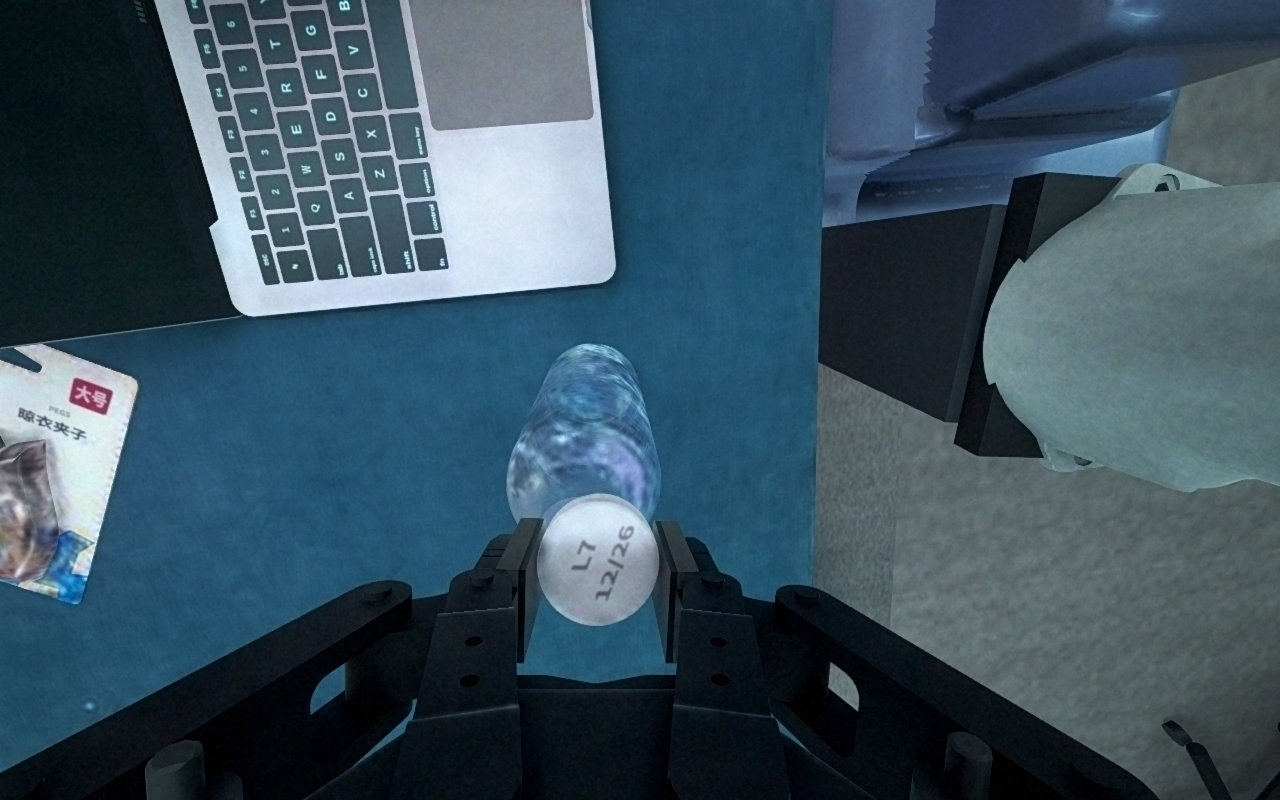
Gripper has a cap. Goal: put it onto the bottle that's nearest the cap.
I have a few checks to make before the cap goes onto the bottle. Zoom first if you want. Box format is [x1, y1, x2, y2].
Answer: [490, 450, 690, 650]
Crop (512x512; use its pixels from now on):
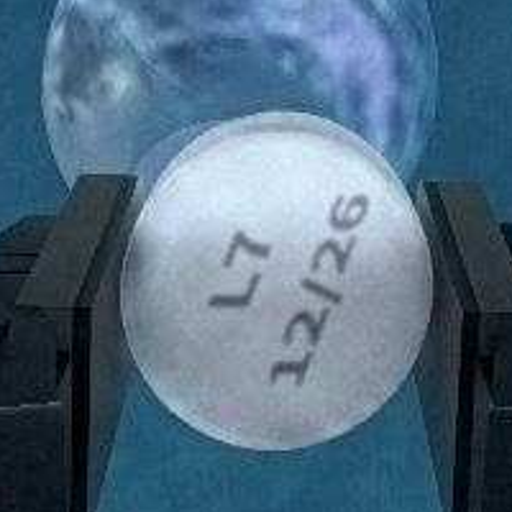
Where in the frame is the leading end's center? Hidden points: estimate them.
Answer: [278, 254]
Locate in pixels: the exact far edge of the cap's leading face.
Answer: [273, 402]
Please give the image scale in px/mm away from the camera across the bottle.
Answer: 7.5
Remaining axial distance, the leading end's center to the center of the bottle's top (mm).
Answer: 8.1 mm
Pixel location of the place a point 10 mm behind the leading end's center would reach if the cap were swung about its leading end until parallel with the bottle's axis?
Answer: [278, 306]
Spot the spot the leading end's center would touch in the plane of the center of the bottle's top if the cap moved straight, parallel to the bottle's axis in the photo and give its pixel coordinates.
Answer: [278, 217]
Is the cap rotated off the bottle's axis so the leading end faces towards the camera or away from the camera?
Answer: Away
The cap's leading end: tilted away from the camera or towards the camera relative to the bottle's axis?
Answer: Away
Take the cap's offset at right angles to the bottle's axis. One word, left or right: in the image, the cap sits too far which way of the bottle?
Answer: right
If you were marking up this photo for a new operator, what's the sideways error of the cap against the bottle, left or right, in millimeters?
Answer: Right, 5.6 mm
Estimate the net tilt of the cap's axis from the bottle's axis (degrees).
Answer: 22
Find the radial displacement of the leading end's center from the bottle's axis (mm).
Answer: 5.6
